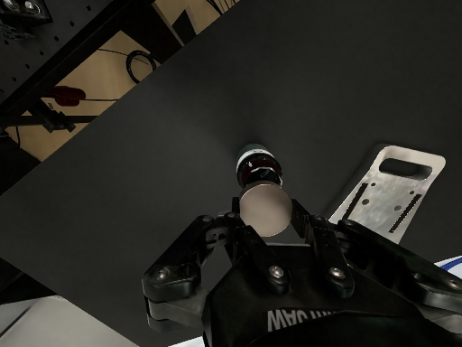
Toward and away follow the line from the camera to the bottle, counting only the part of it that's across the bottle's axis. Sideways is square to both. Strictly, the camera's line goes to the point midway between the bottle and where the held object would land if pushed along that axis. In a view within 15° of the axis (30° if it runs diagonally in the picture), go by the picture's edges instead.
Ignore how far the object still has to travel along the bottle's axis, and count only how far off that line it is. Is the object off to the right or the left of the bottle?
It's off to the left.
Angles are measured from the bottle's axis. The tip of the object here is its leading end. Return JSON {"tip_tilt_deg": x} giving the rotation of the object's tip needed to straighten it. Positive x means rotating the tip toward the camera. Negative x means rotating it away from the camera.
{"tip_tilt_deg": 11}
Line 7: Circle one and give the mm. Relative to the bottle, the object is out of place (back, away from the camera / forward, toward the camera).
Back, away from the camera, 6.5 mm
